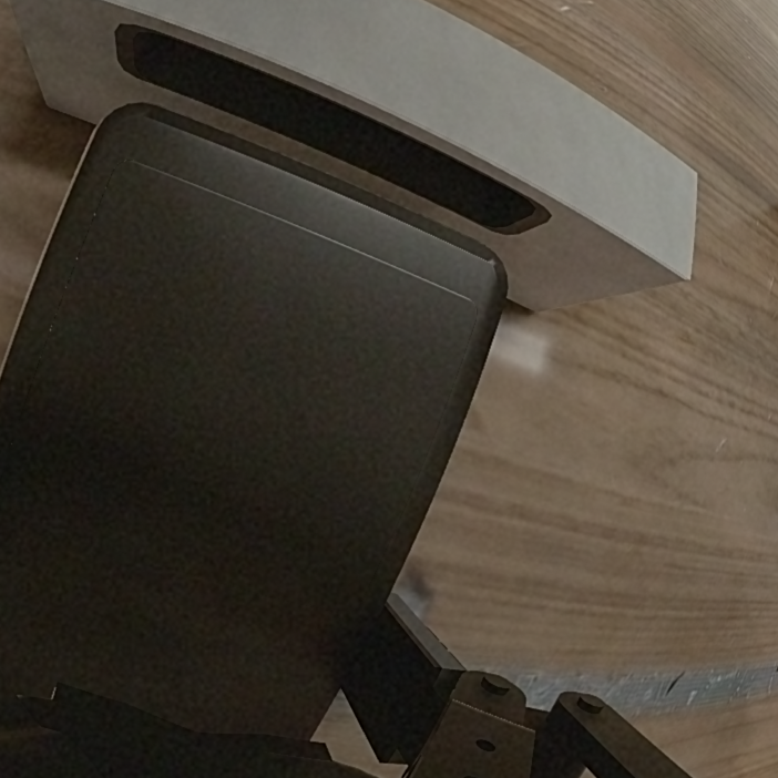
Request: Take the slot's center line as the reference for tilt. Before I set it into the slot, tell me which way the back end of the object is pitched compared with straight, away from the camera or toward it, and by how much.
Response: Away from the camera by 7.6°

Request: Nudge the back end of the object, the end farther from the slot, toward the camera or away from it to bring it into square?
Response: Toward the camera

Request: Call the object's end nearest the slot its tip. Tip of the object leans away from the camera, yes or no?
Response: No
